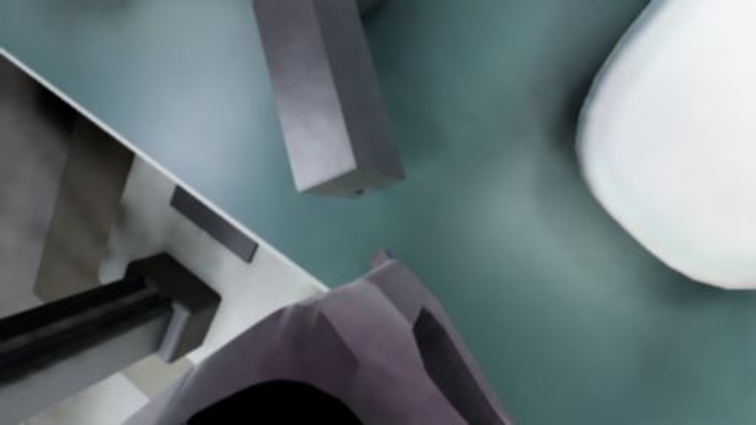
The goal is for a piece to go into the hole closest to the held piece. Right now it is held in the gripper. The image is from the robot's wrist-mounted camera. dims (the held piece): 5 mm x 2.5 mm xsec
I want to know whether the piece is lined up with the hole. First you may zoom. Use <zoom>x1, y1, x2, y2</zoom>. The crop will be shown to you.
<zoom>260, 150, 410, 300</zoom>
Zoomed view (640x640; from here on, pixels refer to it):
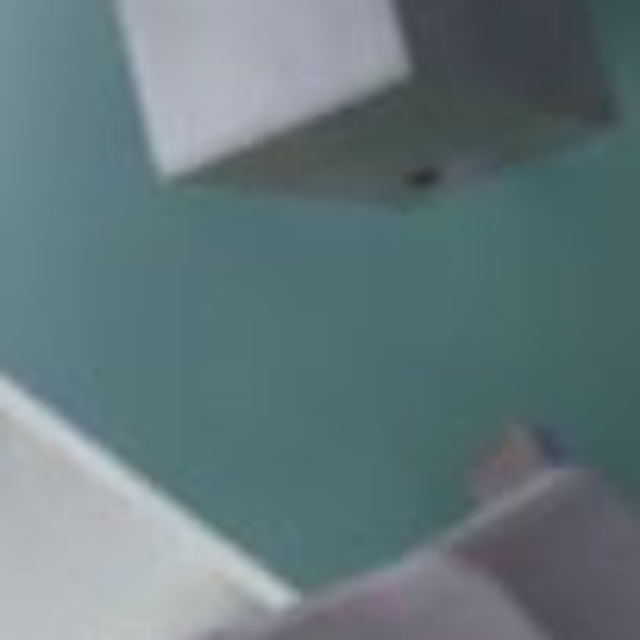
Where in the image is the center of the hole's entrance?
[459, 166]
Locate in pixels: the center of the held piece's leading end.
[497, 443]
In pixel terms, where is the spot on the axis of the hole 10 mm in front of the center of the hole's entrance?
[509, 356]
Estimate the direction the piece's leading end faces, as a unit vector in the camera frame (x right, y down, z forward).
[-0.53, -0.80, 0.27]
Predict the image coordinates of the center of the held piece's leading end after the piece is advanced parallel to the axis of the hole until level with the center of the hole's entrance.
[430, 187]
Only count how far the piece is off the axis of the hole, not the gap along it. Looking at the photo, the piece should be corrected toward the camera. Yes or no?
Yes
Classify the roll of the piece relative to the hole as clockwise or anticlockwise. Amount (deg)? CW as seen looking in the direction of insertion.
Can't tell exactly from this view: probably between 19° clockwise and 12° anticlockwise. A closer look or another angle would help.
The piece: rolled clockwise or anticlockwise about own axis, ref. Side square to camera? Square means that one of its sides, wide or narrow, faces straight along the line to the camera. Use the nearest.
anticlockwise
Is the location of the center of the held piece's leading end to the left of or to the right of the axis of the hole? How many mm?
1.7 mm left
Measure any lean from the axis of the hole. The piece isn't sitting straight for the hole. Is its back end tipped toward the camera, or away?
Toward
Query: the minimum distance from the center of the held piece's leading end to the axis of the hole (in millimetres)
3.3
